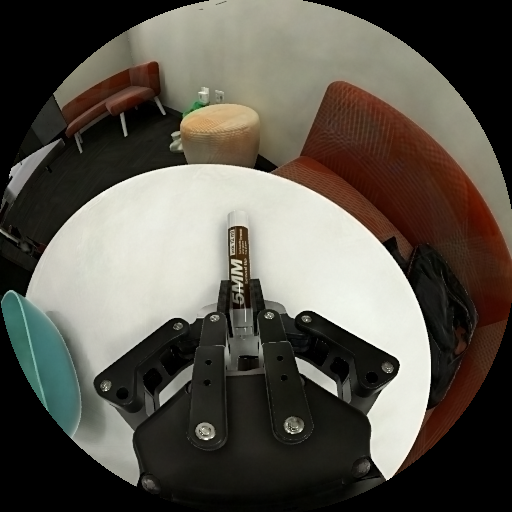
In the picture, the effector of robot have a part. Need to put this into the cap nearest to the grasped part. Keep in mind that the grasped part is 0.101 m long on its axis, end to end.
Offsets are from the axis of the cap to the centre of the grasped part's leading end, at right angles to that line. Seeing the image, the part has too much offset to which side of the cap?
The left
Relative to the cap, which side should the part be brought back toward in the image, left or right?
Right
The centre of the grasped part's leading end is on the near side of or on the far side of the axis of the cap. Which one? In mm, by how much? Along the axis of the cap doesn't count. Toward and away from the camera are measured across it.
Unclear from this view: probably between 4 mm to the near side and 15 mm to the far side. I'd look again from closer, or from another side.
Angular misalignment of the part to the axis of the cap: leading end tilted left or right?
Right
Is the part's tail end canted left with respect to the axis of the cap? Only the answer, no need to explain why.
Yes
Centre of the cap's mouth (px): (248, 357)
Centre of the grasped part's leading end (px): (243, 339)
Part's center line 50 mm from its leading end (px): (239, 273)
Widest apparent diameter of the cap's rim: 20 px
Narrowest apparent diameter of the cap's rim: 3 px
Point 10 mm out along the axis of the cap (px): (249, 343)
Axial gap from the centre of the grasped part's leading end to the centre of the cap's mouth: 13 mm
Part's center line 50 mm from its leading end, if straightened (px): (246, 274)
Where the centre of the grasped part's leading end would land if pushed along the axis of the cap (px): (242, 356)
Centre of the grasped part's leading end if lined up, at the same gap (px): (249, 339)
